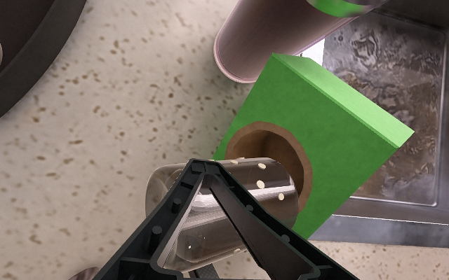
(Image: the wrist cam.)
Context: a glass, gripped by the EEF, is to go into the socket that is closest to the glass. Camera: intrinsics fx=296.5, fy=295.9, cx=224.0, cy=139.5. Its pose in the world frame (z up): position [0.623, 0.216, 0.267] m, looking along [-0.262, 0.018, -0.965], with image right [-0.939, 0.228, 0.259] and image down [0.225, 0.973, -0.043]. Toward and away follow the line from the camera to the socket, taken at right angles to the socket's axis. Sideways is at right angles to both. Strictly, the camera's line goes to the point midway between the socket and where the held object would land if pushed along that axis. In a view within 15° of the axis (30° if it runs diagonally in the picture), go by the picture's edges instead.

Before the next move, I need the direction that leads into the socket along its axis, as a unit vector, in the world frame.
[-0.82, 0.00, -0.57]
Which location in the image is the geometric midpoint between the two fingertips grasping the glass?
(189, 208)
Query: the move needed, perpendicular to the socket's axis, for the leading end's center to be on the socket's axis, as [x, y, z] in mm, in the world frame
[4.3, -11.8, -6.2]
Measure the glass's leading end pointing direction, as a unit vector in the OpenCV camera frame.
[0.83, -0.06, 0.55]
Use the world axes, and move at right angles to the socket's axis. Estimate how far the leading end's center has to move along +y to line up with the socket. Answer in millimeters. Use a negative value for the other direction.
-11.8
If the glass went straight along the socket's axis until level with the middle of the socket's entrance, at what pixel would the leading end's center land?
(279, 190)
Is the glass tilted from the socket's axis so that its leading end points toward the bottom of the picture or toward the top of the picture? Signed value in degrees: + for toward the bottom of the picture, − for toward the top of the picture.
13
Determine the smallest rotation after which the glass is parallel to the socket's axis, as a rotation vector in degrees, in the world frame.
[-5, -16, 7]
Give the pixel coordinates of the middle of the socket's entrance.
(263, 172)
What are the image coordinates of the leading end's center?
(270, 196)
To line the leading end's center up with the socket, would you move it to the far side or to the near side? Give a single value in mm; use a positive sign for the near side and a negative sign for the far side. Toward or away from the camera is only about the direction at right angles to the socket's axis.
-3.3
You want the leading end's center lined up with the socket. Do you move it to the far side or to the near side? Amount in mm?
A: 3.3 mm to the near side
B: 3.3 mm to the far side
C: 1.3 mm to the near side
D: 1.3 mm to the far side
B
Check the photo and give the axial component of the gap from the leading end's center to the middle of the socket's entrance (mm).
10.5
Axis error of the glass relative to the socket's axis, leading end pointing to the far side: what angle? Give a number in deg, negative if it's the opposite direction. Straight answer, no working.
-13
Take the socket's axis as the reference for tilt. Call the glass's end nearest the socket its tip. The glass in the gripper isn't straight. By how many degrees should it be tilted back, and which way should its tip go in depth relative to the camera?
13°, tip away from the camera
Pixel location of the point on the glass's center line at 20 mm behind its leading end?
(240, 202)
